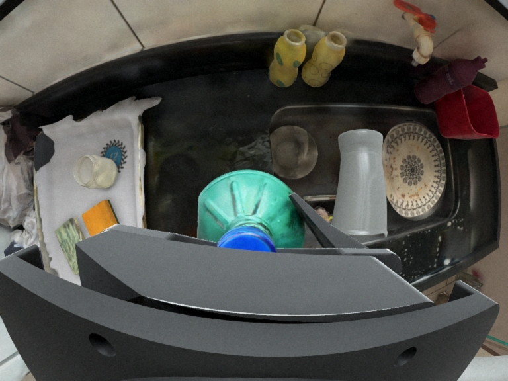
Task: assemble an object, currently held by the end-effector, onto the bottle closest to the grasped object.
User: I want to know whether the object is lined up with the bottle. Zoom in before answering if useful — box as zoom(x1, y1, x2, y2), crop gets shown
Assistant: zoom(170, 170, 280, 280)
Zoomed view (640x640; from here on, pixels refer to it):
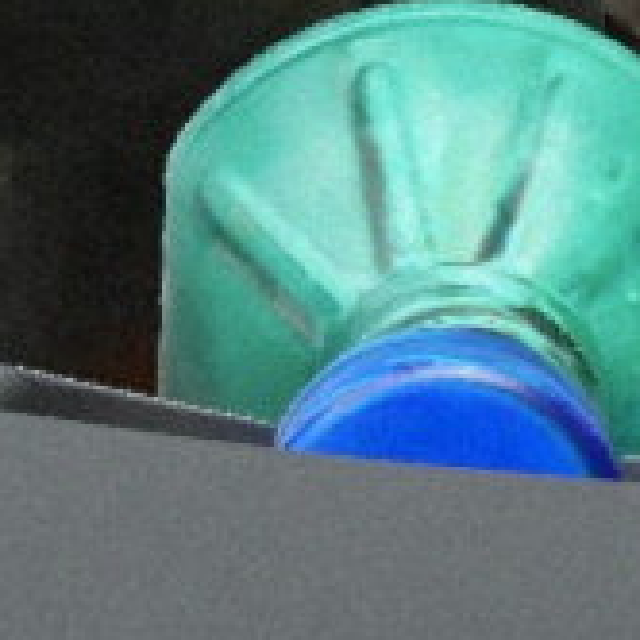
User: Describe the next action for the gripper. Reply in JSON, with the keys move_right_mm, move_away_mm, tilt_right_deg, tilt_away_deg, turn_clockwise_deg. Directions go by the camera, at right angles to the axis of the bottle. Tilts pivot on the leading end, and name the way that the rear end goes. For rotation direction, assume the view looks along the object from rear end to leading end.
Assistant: {"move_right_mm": 2.9, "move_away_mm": -3.7, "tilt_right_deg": -1, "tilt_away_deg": 5, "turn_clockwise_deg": 0}
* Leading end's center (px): (440, 500)
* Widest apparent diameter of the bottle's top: 271 px
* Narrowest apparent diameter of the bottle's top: 256 px
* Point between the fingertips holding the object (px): (440, 507)
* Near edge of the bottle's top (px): (455, 321)
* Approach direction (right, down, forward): [-0.05, 0.00, 1.00]
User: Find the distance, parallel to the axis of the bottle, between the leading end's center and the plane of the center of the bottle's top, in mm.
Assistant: Can't tell exactly from nearly end-on: about 0 to 12 mm. A side view would help.
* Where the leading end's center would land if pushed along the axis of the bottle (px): (440, 491)
